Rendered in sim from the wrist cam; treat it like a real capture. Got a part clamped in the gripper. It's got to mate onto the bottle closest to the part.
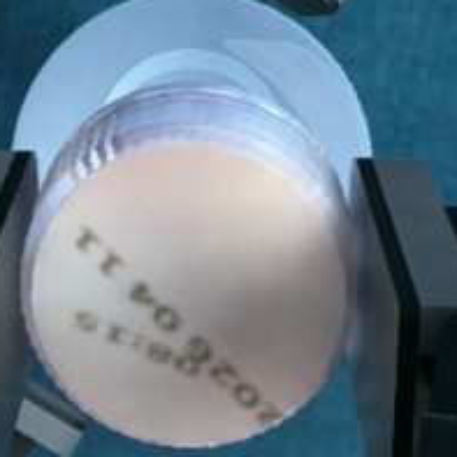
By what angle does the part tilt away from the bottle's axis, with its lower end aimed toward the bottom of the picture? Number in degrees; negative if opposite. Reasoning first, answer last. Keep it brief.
Lower end at (191, 235)
10 mm back along its center line: (190, 265)
If it were straight, that would be at (192, 226)
The difference has a component of 38.4 px toward the bottom of the picture
At about 10.26 px/mm, that's 38.4 / 10.26 = 3.7 mm
Its upper end leans asin(3.7 / 10) = 22° that way, so its lower end points toward the top of the picture
=> -22
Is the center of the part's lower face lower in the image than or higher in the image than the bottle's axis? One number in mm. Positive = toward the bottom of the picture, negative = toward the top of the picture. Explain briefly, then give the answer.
Lower end at (191, 235), bottle at (190, 140)
Gap along the axis ≈ 38.4 mm
Pushed straight on, it lands at (187, 261)
Its miss has a component of 120.3 px toward the bottom of the picture
Scale that way ≈ 7.62 px/mm
Offset = 120.3 / 7.62 = 15.8 mm
=> +15.8
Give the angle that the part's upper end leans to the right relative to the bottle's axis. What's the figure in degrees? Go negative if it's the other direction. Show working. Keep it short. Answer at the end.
Lower end at (191, 235)
10 mm back along its center line: (190, 265)
If it were straight, that would be at (192, 226)
The difference has a component of 2.6 px to the left
At about 10.2 px/mm, that's 2.6 / 10.2 = 0.3 mm
Its upper end leans asin(0.3 / 10) = 2° that way, so its lower end points to the right
=> -2
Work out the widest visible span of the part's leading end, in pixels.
315
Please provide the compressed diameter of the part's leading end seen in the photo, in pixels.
301
